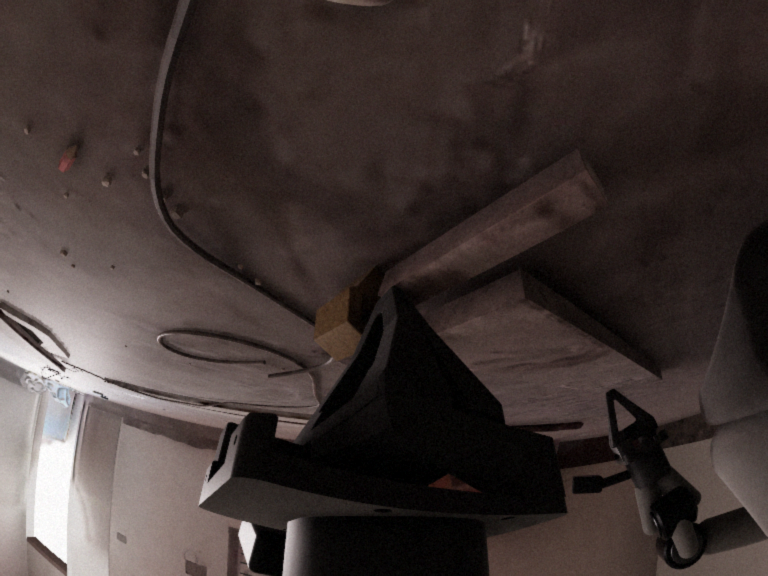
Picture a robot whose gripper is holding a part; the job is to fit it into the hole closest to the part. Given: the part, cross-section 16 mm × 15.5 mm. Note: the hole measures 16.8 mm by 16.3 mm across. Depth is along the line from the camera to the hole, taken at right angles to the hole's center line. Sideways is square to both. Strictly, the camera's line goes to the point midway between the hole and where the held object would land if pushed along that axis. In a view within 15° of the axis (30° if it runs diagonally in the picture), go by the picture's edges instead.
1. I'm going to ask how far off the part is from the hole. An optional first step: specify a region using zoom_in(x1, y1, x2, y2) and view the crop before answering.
zoom_in(310, 230, 480, 400)
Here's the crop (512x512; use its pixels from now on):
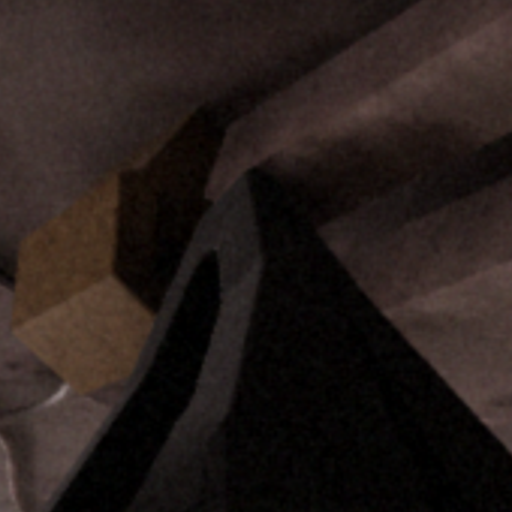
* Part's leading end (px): (252, 186)
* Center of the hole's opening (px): (196, 247)
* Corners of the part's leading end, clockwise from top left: (228, 124), (298, 178), (277, 250), (202, 195)
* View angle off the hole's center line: 41°
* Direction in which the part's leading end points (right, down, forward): [-0.60, 0.36, 0.71]
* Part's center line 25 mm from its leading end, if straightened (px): (357, 127)
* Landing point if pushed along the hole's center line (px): (206, 213)
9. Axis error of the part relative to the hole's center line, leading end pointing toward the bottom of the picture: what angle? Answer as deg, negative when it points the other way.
0
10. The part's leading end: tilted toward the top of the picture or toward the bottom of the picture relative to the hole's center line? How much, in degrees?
0°
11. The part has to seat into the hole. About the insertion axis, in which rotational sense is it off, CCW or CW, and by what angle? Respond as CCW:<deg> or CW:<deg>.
CW:18
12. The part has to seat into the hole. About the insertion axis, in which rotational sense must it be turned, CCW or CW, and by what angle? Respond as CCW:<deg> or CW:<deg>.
CCW:18
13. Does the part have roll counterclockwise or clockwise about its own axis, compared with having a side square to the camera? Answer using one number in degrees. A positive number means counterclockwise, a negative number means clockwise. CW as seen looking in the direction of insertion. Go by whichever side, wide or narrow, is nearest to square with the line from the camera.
32
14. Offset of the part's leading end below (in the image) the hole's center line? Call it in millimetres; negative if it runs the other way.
-4.3
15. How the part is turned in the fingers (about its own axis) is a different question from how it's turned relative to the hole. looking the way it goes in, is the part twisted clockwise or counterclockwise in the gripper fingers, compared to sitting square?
clockwise
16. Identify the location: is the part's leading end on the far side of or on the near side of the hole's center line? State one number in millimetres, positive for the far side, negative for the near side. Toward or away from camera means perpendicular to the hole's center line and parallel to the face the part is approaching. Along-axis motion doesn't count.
5.7
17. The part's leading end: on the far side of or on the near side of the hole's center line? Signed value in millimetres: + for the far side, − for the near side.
5.7
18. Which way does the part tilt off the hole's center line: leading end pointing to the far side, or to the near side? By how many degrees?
0°
